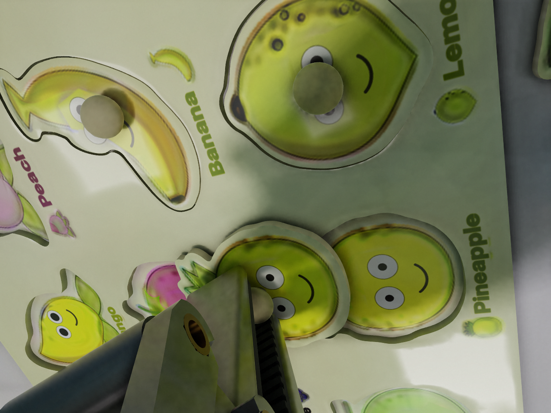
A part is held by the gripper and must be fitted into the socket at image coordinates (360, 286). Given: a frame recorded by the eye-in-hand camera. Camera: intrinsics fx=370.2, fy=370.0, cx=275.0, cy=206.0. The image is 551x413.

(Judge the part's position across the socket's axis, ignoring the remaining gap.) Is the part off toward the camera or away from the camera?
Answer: away from the camera

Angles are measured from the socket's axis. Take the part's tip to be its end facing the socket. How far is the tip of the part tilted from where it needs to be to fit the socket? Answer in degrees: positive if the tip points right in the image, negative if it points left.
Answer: +2°

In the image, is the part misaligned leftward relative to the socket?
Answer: Yes
